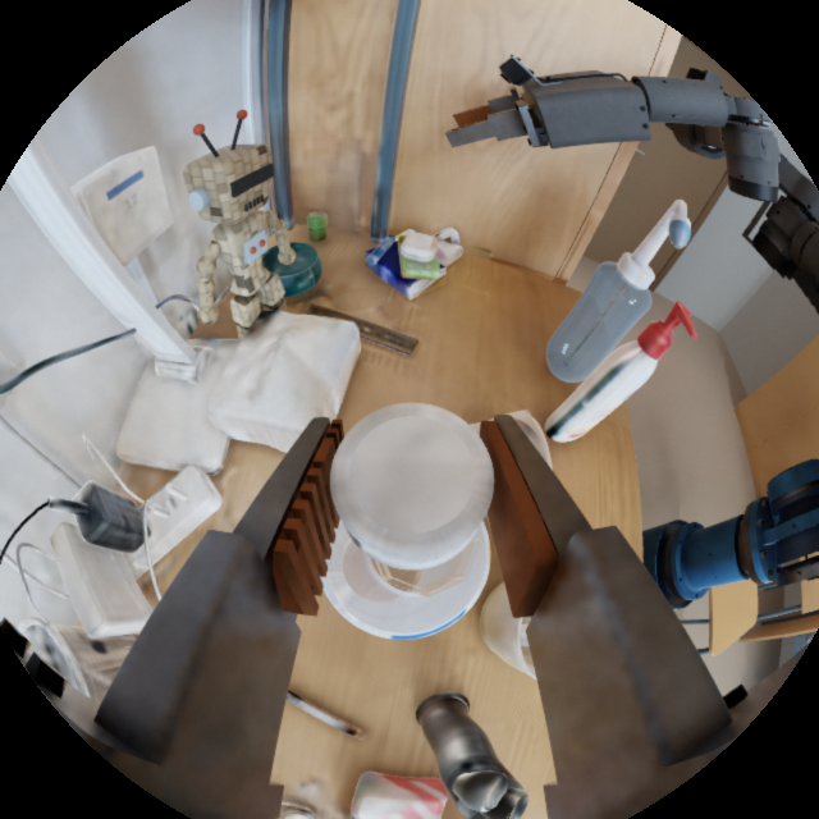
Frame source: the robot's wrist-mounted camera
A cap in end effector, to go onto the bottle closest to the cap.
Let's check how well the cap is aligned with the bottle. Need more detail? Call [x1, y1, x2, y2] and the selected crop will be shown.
[270, 370, 590, 690]
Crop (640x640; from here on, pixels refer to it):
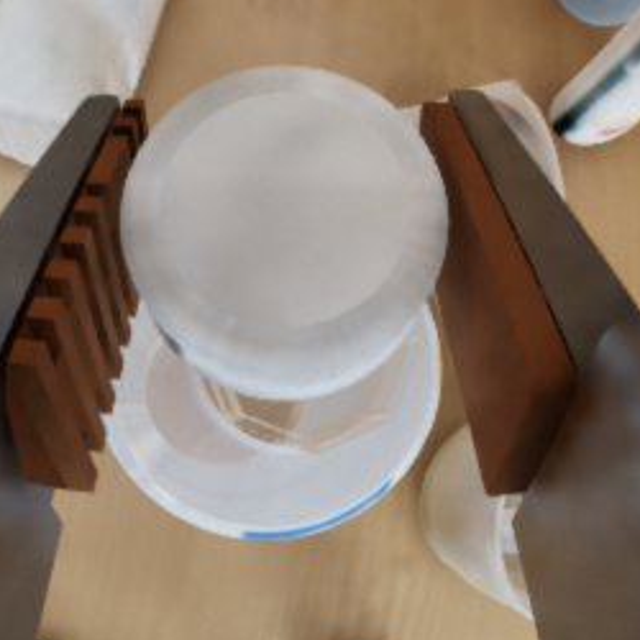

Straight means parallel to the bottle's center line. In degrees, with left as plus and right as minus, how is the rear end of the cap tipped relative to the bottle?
+8.2°

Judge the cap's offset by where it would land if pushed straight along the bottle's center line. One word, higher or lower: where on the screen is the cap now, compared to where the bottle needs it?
higher

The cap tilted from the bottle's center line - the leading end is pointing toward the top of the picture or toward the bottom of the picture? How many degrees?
1.6° down

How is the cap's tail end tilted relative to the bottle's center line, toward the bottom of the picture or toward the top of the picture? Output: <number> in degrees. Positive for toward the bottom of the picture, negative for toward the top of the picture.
-1.6
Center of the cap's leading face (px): x=283, y=257
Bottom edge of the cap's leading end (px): x=284, y=400
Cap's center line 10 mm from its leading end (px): x=284, y=228
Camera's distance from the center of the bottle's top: 7.1 cm

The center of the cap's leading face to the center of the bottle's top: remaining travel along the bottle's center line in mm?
Can't tell exactly from nearly end-on: probably 0 to 9 mm. A side view would settle it.
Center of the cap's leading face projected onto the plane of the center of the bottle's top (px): x=278, y=265
